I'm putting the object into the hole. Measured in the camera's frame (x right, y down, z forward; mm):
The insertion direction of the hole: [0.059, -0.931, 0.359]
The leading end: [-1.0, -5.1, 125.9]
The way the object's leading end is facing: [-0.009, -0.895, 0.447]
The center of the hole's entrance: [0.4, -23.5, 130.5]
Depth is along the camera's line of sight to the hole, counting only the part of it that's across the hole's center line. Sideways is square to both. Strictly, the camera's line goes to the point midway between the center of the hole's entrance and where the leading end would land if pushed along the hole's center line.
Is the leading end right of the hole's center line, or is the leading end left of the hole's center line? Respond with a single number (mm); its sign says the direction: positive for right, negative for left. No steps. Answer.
-0.3

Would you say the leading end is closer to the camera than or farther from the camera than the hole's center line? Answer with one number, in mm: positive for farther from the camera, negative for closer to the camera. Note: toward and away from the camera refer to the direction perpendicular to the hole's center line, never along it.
2.4

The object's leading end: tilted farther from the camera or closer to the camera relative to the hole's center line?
Farther

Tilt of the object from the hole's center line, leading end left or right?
Left
